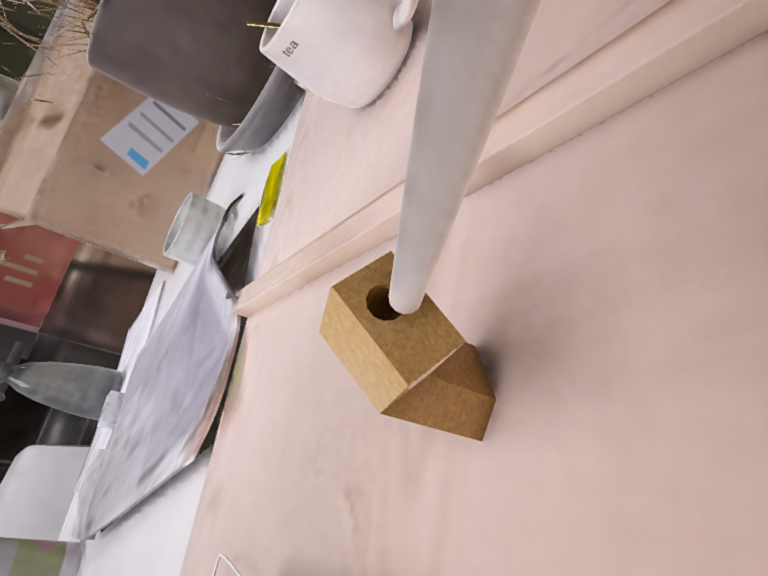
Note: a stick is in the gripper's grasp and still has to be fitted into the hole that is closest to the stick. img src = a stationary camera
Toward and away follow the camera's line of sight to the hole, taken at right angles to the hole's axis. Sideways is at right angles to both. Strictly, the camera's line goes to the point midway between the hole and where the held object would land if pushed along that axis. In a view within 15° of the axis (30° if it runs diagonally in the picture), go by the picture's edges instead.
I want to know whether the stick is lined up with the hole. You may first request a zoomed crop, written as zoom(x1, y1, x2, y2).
zoom(320, 230, 470, 380)
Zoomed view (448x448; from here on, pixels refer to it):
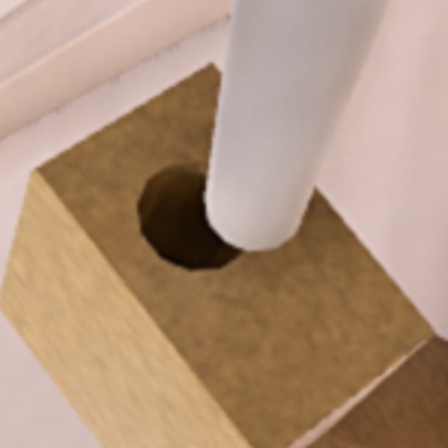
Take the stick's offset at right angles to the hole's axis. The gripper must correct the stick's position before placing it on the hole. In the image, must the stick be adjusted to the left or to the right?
To the left
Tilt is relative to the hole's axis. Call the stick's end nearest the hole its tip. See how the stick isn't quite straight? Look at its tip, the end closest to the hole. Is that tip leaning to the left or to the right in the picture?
Right
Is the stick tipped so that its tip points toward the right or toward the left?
Its tip points toward the right.
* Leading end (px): (254, 205)
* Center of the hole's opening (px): (196, 215)
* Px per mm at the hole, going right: 12.3
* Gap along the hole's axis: 0.003 m
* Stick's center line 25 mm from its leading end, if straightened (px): (352, 46)
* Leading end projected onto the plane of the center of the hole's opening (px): (244, 222)
